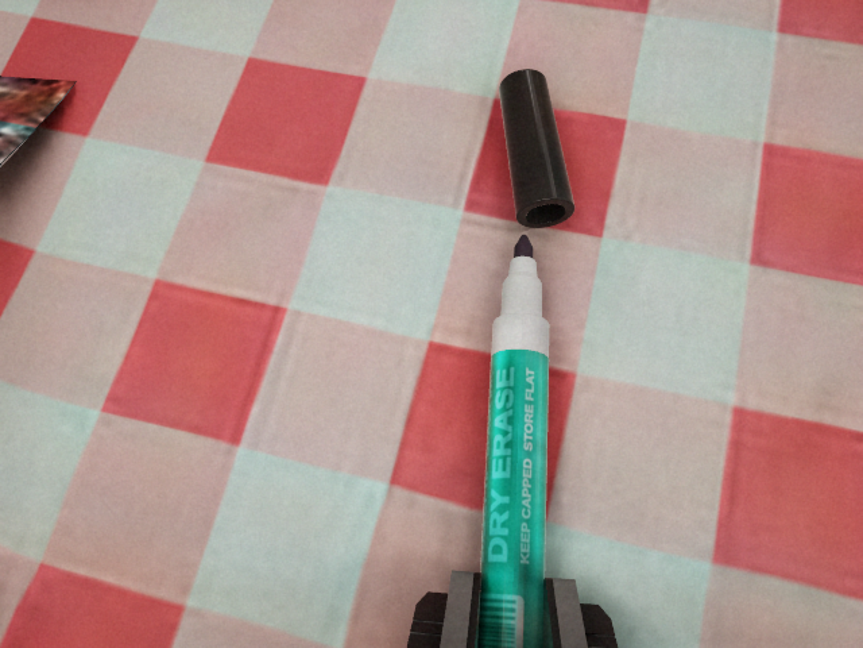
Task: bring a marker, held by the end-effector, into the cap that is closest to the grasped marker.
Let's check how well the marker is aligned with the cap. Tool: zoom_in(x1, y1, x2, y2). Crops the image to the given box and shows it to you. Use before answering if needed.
zoom_in(420, 180, 600, 360)
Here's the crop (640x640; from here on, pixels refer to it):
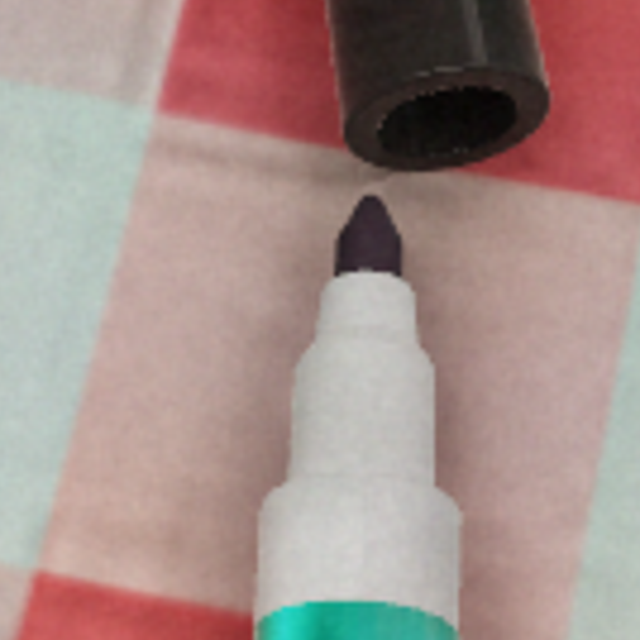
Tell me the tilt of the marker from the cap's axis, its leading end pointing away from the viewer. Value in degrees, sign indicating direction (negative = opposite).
4
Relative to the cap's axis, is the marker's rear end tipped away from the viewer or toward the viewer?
Toward
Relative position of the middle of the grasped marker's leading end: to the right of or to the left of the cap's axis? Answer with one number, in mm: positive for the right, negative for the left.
-6.7
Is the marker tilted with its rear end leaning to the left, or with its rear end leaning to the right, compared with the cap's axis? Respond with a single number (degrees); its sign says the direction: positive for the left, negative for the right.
10
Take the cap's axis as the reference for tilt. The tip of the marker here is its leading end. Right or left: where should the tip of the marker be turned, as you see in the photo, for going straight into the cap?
left
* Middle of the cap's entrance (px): (447, 123)
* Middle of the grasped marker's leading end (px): (371, 197)
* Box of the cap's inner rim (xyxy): [377, 87, 517, 157]
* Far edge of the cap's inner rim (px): (451, 155)
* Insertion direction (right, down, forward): [-0.10, -0.93, 0.35]
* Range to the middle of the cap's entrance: 21.5 cm
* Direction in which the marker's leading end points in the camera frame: [0.08, -0.92, 0.38]
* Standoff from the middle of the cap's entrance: 5.4 mm
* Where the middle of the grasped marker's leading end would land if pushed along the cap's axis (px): (361, 136)
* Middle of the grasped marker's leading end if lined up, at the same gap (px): (457, 184)
